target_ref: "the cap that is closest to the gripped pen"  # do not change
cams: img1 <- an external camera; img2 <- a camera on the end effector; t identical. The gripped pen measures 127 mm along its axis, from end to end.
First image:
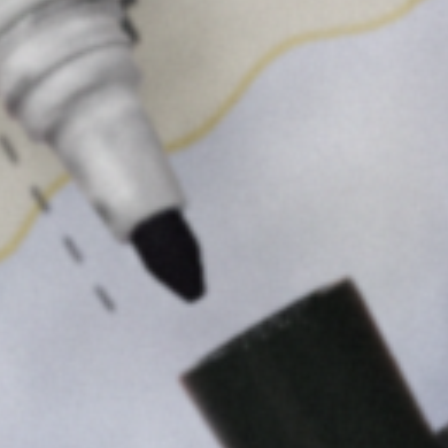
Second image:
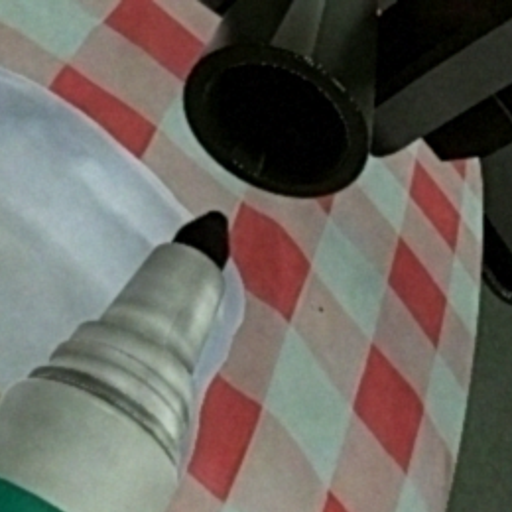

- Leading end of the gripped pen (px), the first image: (197, 298)
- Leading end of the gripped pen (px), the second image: (219, 216)
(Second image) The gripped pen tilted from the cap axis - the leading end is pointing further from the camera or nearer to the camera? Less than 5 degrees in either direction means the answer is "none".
Nearer
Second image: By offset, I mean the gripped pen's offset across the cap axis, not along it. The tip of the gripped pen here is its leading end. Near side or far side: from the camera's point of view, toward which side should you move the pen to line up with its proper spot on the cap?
Near side
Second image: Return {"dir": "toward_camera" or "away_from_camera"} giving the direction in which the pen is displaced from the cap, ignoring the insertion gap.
{"dir": "away_from_camera"}
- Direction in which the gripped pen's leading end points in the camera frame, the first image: [0.50, 0.86, -0.01]
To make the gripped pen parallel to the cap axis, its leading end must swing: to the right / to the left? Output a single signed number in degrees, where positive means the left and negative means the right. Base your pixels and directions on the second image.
5.1
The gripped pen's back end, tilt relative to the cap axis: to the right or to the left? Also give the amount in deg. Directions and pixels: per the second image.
Left, 5.1 degrees
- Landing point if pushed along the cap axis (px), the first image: (223, 343)
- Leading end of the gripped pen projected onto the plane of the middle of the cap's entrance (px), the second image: (229, 190)
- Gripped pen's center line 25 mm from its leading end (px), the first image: (53, 50)
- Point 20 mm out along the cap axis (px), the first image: (133, 105)
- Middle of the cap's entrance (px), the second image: (274, 126)
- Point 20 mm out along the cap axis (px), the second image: (223, 266)
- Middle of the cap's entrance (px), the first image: (262, 325)
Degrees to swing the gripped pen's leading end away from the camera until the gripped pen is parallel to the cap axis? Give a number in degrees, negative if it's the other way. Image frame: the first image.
9.4
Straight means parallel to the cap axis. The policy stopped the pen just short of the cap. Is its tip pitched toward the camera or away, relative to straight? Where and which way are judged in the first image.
Its tip is pitched toward the camera.
